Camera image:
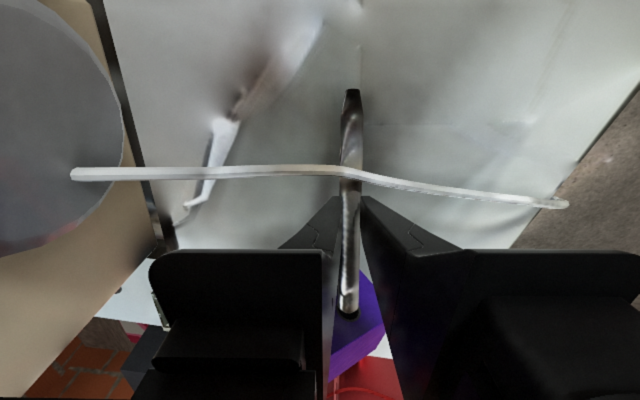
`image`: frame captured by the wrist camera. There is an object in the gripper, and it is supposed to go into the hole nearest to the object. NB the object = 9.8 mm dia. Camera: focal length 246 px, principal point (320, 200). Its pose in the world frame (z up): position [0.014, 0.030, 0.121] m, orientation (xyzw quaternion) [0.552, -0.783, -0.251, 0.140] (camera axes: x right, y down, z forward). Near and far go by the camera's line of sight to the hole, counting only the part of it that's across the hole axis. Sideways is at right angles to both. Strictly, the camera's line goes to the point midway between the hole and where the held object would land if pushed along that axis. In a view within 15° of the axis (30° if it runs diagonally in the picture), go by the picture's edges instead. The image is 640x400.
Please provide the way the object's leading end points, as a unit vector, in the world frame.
[-0.86, 0.30, 0.40]
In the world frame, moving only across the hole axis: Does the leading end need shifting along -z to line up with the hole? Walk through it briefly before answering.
Move right ≈ 0.2 mm, along [-0.47, -0.80, 0.37]
Move to the far side ≈ 5.1 mm, along [-0.19, -0.32, -0.93]
z: 0.2 × 0.37 + 5.1 × -0.93 = -4.7 mm
So: yes
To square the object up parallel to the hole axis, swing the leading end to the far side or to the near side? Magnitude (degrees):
far side, 19°
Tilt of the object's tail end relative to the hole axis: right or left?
left
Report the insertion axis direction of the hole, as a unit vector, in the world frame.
[-0.86, 0.51, 0.00]
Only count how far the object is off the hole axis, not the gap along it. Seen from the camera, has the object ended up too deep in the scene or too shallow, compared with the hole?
Too shallow
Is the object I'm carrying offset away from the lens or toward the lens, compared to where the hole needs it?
It's offset toward the lens.
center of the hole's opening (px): (348, 309)
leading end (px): (347, 309)
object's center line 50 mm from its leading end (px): (350, 209)
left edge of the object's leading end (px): (339, 307)
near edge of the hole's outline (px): (344, 318)
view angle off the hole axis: 36°
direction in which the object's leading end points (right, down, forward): [0.00, 0.99, 0.16]
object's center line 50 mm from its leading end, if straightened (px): (379, 233)
